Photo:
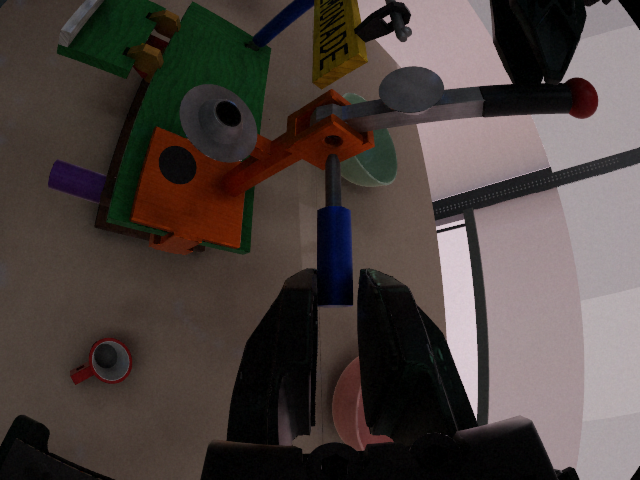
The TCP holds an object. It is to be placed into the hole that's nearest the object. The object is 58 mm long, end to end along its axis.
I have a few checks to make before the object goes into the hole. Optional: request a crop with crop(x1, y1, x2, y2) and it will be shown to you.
crop(270, 100, 390, 220)
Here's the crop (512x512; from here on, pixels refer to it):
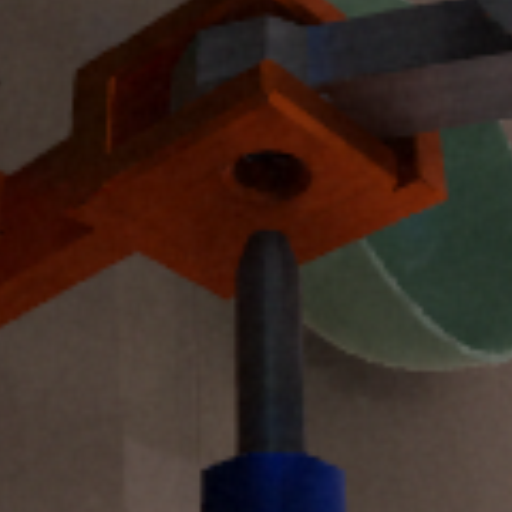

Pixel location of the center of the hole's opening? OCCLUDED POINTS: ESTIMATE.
(268, 176)

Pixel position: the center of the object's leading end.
(267, 237)

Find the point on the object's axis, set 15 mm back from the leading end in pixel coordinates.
(270, 380)

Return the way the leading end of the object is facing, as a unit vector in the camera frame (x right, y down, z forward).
[0.00, -0.96, 0.29]

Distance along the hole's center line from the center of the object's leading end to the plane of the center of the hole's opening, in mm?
3.7 mm

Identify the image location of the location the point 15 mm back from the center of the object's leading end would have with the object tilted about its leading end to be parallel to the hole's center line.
(270, 380)

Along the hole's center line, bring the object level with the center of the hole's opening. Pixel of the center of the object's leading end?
(266, 204)

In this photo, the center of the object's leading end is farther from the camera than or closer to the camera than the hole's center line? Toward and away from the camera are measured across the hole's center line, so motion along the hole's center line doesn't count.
farther

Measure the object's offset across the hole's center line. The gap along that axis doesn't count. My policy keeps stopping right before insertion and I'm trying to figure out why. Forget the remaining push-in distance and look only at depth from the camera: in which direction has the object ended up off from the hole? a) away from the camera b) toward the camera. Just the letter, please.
a

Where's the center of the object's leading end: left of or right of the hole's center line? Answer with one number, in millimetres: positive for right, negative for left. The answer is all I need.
-0.2
